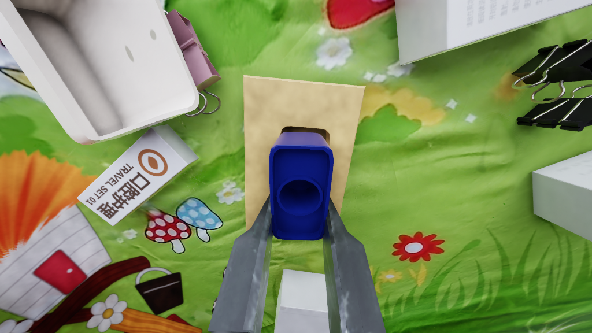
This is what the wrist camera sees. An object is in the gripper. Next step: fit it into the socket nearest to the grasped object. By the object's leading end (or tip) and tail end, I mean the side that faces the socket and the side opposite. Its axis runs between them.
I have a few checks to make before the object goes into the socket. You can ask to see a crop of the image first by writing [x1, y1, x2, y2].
[250, 90, 390, 230]
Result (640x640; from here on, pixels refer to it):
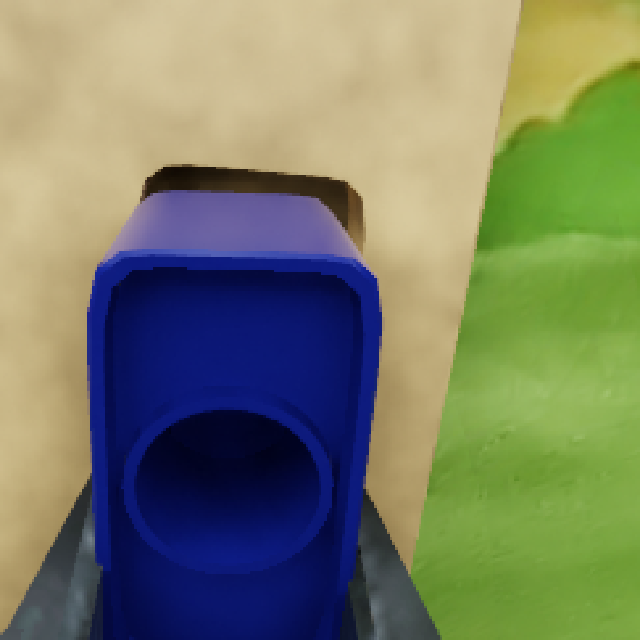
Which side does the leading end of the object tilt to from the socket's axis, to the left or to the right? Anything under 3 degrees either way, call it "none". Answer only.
none
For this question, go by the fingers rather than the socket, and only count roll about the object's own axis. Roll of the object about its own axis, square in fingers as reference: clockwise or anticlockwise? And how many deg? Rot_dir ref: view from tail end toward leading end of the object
anticlockwise, 1 degree
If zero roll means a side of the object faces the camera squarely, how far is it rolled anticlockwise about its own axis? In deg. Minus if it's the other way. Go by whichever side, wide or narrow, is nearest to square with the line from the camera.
-2
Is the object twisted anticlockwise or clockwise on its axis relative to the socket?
anticlockwise
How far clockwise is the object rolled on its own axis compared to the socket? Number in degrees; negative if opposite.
-3
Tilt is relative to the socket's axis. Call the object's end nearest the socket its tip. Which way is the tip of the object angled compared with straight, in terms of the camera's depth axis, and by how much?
Toward the camera, 5°
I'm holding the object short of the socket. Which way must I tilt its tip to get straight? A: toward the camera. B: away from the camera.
B
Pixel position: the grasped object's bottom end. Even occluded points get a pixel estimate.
(227, 379)
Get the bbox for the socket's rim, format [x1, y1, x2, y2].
[116, 159, 375, 556]
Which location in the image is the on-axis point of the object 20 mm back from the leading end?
(227, 471)
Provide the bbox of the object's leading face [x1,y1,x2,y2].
[127, 186, 342, 537]
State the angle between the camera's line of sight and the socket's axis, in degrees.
22 degrees
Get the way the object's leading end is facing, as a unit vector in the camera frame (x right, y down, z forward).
[0.02, -0.42, 0.91]
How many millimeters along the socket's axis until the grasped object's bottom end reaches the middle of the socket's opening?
1.8 mm
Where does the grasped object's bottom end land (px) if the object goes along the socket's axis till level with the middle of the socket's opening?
(227, 373)
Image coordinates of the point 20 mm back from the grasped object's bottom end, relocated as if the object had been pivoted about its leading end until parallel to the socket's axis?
(229, 457)
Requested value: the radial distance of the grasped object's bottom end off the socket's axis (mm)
1.0 mm
